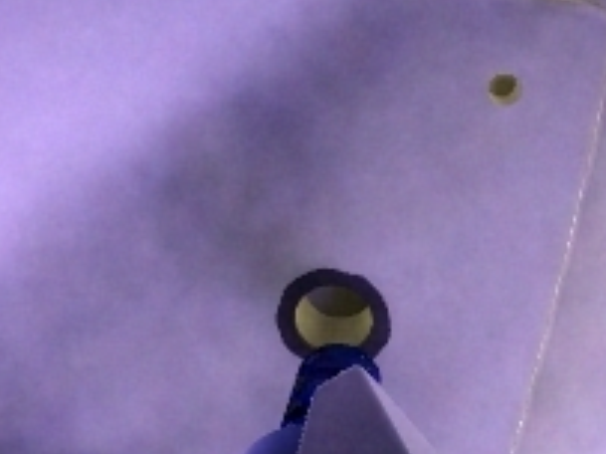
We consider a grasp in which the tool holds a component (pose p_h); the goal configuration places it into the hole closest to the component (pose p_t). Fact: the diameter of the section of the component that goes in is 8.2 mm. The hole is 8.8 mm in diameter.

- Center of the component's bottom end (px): x=339, y=379
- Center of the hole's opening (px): x=333, y=321
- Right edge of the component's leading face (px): x=380, y=386
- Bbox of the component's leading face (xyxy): [298, 340, 381, 415]
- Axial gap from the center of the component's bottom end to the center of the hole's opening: 13.4 mm
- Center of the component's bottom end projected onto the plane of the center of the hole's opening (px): x=348, y=319
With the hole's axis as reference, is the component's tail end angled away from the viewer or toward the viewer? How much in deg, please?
3° toward
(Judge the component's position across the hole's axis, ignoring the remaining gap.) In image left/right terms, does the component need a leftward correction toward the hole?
Yes
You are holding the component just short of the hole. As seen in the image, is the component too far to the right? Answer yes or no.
Yes
